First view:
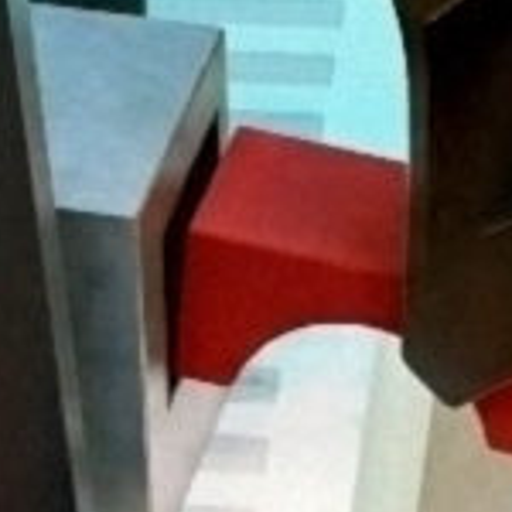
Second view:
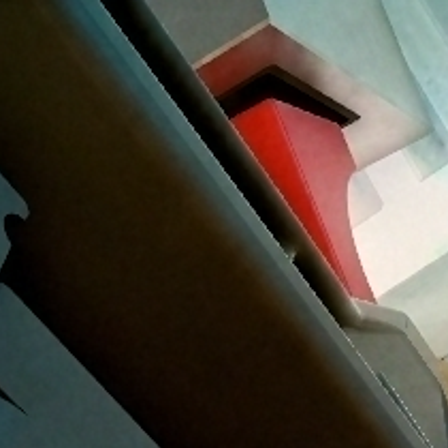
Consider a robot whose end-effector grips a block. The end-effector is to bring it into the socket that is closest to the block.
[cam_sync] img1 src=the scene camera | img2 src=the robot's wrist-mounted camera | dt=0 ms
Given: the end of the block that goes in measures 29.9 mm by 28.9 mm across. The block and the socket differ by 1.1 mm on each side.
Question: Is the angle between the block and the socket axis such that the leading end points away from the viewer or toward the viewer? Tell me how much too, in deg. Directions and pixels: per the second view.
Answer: toward, 6°
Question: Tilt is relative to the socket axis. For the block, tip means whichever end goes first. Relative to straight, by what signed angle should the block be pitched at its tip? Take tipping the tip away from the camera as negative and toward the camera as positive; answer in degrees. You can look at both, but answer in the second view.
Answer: -6°
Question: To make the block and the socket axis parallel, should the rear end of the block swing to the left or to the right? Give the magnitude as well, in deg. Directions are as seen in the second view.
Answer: left, 2°
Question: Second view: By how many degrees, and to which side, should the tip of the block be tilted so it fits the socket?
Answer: 2° to the right
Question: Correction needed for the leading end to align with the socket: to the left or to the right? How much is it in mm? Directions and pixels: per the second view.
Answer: right, 0.7 mm
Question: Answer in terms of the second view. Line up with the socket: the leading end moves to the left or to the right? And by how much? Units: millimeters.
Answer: right, 0.7 mm
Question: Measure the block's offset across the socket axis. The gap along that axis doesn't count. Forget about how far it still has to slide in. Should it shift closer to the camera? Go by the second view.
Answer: No
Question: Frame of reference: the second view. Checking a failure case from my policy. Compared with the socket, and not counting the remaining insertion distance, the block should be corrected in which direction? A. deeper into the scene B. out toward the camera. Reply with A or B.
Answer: A
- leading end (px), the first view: (205, 249)
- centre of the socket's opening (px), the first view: (193, 258)
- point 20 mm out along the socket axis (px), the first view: (317, 274)
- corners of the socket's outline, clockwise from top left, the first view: (216, 118), (222, 277), (169, 398), (162, 237)
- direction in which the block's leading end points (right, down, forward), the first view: [-0.96, -0.22, 0.16]
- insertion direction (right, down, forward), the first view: [-0.97, -0.14, 0.22]
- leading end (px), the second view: (231, 151)
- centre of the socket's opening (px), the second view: (233, 143)
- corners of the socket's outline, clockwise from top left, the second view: (105, 168), (268, 72), (350, 119), (205, 199)
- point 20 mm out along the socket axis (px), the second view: (271, 250)
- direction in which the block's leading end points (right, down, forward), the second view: [-0.36, -0.92, 0.14]
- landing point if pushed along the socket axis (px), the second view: (228, 140)
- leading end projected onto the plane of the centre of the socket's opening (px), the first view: (192, 247)
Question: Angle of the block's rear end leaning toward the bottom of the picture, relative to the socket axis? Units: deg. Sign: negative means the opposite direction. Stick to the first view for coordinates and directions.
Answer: +5
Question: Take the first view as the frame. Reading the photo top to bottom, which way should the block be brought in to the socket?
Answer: Toward the bottom
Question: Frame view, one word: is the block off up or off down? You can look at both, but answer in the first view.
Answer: up
